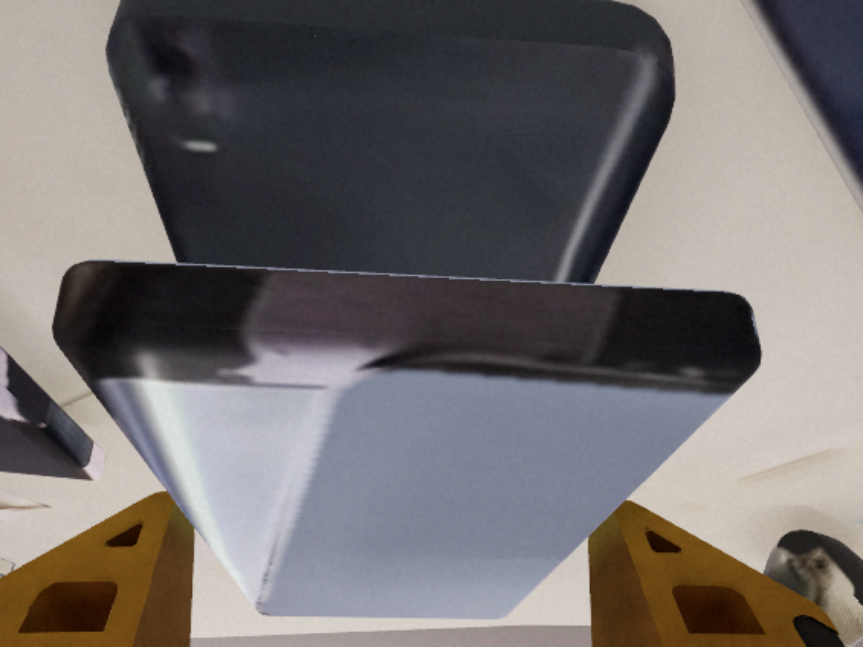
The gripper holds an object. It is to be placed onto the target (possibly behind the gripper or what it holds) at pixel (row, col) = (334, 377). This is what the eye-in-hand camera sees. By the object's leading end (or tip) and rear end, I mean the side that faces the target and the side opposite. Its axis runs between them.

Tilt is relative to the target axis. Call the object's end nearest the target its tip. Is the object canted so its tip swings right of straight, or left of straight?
Left
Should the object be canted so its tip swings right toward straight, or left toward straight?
Right
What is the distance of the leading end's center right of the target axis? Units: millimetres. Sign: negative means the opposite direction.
4.8
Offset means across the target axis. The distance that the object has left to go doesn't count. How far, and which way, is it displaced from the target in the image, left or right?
4.8 mm right
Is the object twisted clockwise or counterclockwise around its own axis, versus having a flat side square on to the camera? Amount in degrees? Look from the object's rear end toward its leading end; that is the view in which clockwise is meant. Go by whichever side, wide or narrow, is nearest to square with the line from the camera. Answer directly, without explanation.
clockwise, 3 degrees
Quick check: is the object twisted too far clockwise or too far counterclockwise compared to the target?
clockwise
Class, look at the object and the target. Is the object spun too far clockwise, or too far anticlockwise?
clockwise
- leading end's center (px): (383, 496)
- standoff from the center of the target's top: 32.2 mm
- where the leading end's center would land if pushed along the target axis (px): (402, 337)
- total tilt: 6 degrees
